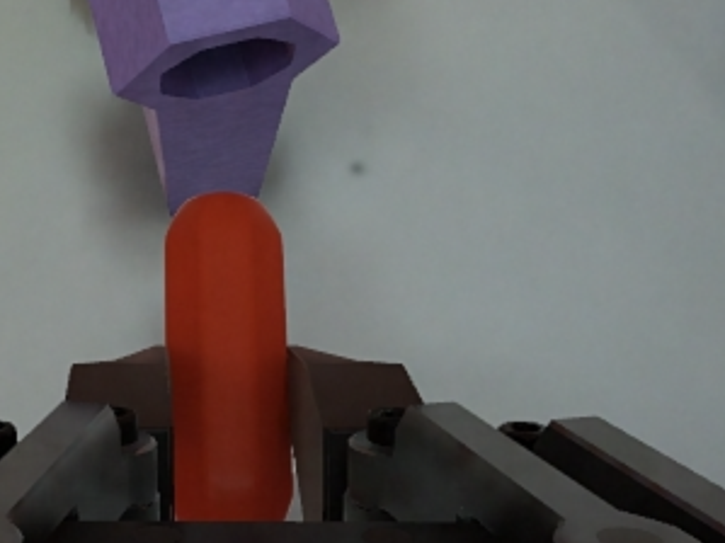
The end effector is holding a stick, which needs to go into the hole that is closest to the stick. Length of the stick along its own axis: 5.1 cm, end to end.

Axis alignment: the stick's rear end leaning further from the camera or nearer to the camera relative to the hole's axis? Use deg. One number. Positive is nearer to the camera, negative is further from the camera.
8
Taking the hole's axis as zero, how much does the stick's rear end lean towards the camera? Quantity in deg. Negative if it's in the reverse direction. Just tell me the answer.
8
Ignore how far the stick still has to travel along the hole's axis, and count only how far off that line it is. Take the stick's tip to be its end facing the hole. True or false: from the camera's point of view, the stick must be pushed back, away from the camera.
False
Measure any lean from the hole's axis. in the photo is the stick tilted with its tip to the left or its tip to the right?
right
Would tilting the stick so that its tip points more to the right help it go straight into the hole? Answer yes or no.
no
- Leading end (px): (221, 206)
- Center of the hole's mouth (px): (227, 69)
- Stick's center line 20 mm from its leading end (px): (225, 331)
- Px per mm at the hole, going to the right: 6.8
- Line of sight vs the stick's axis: 67°
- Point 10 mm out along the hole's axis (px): (244, 131)
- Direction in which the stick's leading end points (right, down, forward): [0.02, -0.90, 0.44]
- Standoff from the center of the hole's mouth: 16.7 mm
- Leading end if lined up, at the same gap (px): (255, 173)
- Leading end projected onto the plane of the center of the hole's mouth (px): (195, 107)
